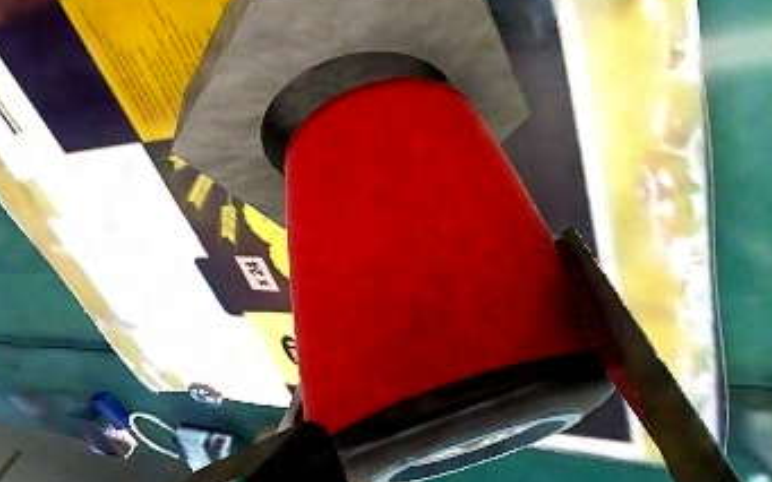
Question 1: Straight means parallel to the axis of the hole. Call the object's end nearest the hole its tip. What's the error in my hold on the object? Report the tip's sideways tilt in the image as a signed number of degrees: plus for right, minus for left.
-2°

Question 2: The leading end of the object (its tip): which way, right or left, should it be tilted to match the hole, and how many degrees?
Right, 2°

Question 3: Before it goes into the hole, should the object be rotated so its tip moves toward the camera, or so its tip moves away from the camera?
It should be rotated so its tip moves away from the camera.

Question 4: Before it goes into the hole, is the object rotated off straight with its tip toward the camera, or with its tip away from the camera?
It's rotated with its tip toward the camera.

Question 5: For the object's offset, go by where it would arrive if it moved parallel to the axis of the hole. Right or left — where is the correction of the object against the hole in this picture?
Left
